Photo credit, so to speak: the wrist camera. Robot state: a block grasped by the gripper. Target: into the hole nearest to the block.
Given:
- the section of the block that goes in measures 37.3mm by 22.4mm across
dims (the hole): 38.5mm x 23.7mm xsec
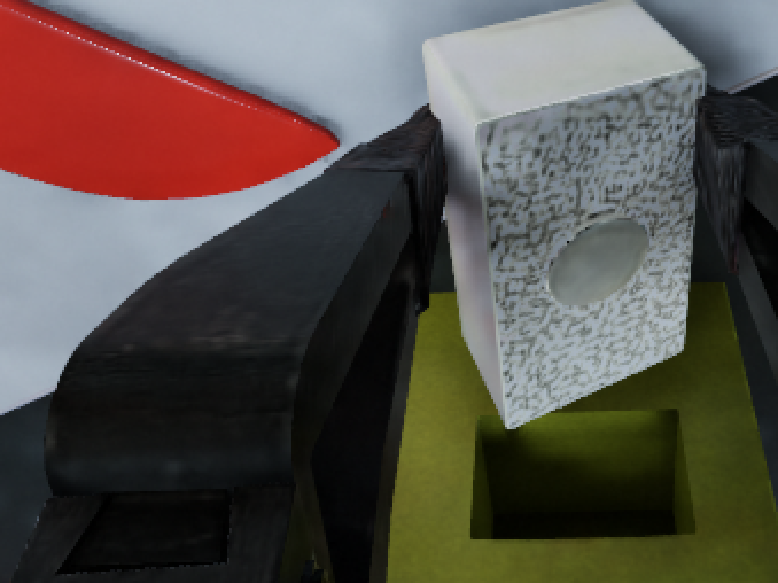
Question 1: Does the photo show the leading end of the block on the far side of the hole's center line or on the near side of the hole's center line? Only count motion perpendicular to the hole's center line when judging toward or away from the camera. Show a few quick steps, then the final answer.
Leading end at (571, 344), hole at (579, 471)
Gap along the axis ≈ 10.3 mm
Pushed straight in, it lands at (573, 377)
Its miss has a component of 93.8 px to the far side
Scale that way ≈ 4.81 px/mm
Offset = 93.8 / 4.81 = 19.5 mm
Answer: far side

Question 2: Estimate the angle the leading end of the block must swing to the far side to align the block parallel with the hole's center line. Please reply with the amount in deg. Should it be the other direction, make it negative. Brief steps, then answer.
If it were straight, the block would be seen about 37° from end-on
It's seen about 36° from end-on
Its back end leans 37 - 36 = 1° to the near side, so its leading end points to the far side
Answer: -1

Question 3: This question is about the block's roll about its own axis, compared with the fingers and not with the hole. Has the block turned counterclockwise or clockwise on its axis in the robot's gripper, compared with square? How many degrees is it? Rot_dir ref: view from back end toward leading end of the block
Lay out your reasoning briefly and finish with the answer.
Across its leading end, its midline runs from (483, 382) to (654, 308)
Square in the fingers, that would run from (476, 350) to (666, 338)
So it's rolled about 22° counterclockwise
Answer: 22° counterclockwise

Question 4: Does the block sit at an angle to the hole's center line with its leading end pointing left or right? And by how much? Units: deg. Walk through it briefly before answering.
Leading end at (571, 344)
50 mm back along its center line: (560, 151)
If it were straight, that would be at (559, 145)
The difference has a component of 0.5 px right
At about 6.24 px/mm, that's 0.5 / 6.24 = 0.1 mm
Its back end leans asin(0.1 / 50) = 0° that way
Answer: 0°

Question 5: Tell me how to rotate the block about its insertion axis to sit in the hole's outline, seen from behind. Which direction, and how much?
Clockwise, 25 degrees

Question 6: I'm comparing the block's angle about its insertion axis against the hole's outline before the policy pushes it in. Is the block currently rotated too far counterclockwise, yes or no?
Yes.

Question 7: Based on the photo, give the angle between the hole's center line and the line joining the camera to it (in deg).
30
